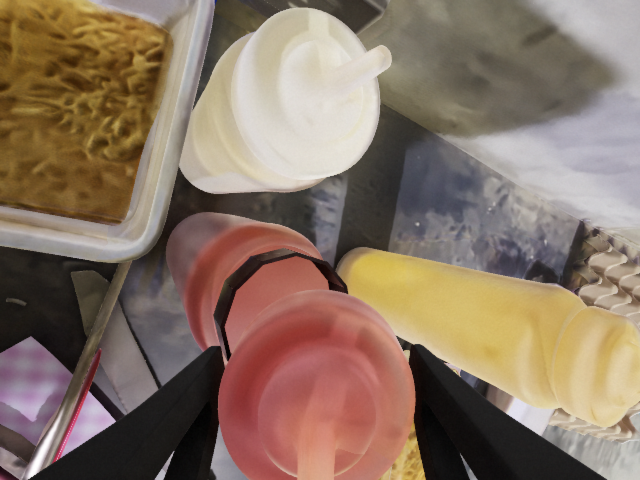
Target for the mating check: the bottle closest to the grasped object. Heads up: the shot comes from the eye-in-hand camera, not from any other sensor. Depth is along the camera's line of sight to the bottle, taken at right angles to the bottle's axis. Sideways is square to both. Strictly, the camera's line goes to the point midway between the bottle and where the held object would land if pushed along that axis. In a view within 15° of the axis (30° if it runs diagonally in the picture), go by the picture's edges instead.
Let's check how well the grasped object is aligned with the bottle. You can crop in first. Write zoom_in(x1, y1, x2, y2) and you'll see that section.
zoom_in(170, 150, 500, 480)
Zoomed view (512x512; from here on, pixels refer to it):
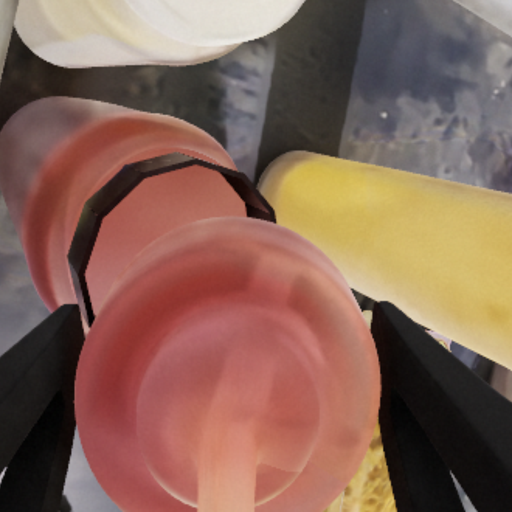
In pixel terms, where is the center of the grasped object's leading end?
[227, 354]
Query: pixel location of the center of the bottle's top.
[189, 266]
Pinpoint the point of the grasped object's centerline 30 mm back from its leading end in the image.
[226, 456]
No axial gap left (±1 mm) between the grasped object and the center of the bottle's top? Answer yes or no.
no
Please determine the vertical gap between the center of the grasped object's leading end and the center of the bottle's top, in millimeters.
21.4 mm
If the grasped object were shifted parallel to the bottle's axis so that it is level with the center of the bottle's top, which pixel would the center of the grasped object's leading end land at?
[188, 313]
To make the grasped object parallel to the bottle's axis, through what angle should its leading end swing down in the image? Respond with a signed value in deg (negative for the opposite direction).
18
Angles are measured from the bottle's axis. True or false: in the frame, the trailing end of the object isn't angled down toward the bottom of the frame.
False
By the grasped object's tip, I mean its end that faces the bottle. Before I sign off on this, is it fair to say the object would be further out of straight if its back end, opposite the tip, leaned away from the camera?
No
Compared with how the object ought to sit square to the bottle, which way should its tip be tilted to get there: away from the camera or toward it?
Toward it
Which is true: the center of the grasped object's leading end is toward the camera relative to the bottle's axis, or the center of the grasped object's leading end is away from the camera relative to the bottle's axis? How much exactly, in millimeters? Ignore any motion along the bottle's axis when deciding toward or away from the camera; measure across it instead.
away, 8.1 mm
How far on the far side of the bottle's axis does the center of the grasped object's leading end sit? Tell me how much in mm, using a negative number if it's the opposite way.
8.1
